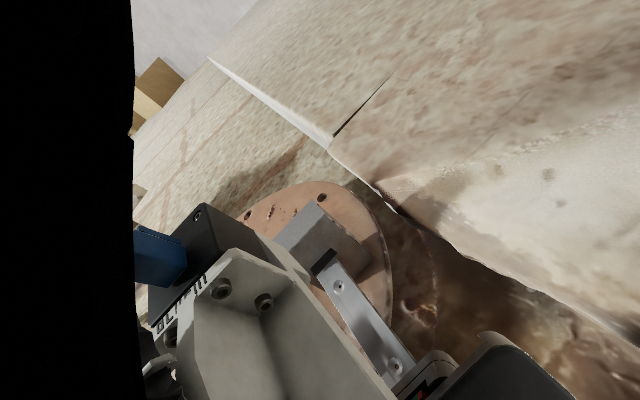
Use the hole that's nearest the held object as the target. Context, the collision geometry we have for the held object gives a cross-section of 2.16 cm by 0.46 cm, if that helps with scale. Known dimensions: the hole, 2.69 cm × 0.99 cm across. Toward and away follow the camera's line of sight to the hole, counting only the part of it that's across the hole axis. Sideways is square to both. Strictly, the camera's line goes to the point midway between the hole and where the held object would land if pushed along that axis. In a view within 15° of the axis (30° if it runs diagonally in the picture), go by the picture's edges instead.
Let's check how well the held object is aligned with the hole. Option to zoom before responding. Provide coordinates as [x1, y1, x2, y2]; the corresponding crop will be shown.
[270, 200, 400, 330]
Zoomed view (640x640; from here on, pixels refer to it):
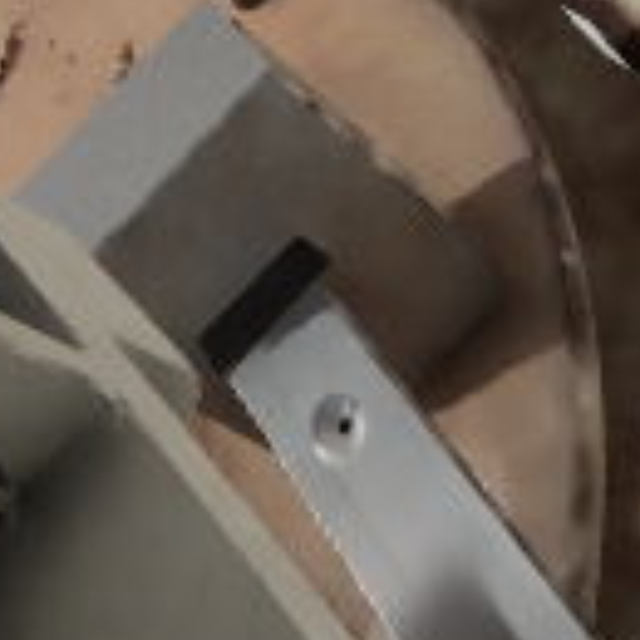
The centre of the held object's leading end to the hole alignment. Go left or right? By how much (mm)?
Left, 0.4 mm
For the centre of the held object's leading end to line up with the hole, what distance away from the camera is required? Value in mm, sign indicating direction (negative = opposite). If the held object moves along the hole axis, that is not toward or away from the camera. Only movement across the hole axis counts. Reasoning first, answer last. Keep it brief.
Leading end at (278, 332), hole at (258, 306)
Gap along the axis ≈ 3.0 mm
Pushed straight in, it lands at (270, 320)
Its miss has a component of 18.7 px away from the camera
Scale that way ≈ 4.14 px/mm
Offset = 18.7 / 4.14 = 4.5 mm
Answer: -4.5
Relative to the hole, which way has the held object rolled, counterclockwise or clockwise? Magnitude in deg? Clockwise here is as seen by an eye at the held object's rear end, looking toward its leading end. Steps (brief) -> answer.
Across its leading end, its midline runs from (235, 380) to (322, 283)
Matched to the hole, that would run from (232, 379) to (324, 285)
So it's rolled about 4° counterclockwise
Answer: Counterclockwise, 4°
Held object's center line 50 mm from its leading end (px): (453, 580)
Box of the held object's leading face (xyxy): [226, 279, 330, 384]
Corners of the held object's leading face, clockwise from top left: (314, 279), (330, 288), (243, 384), (226, 377)
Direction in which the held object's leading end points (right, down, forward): [-0.45, -0.48, 0.75]
